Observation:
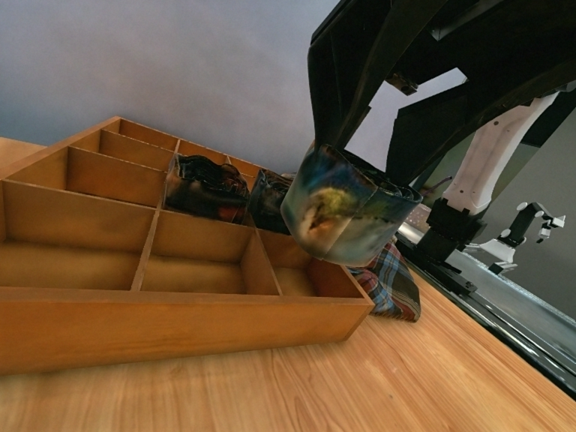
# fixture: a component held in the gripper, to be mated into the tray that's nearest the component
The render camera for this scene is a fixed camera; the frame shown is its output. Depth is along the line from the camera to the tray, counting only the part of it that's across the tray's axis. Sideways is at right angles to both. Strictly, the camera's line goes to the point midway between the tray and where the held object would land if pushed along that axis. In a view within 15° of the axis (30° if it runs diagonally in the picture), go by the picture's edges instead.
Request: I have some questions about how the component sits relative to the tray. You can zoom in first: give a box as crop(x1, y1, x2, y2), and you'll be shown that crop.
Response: crop(200, 100, 410, 310)
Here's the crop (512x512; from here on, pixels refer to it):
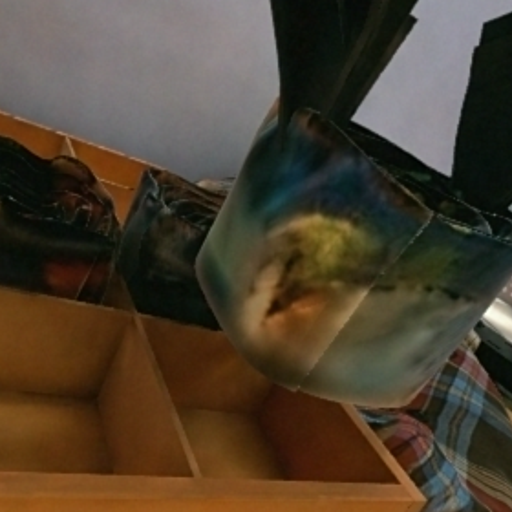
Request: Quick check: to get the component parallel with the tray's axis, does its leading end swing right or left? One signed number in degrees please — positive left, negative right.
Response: -3
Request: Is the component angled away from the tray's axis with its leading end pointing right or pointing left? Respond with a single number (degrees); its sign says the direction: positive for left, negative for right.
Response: 3
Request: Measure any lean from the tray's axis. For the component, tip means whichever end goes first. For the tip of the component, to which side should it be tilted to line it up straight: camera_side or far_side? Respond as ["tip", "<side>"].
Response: ["tip", "camera_side"]
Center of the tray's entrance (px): (261, 395)
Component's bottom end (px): (302, 321)
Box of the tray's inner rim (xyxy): [138, 315, 401, 486]
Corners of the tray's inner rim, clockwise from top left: (138, 315), (295, 346), (401, 486), (203, 480)
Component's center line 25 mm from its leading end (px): (339, 264)
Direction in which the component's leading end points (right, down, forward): [-0.42, 0.79, 0.44]
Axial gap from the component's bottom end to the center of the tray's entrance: 33.6 mm
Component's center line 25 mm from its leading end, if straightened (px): (337, 261)
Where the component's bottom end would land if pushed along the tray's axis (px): (260, 394)
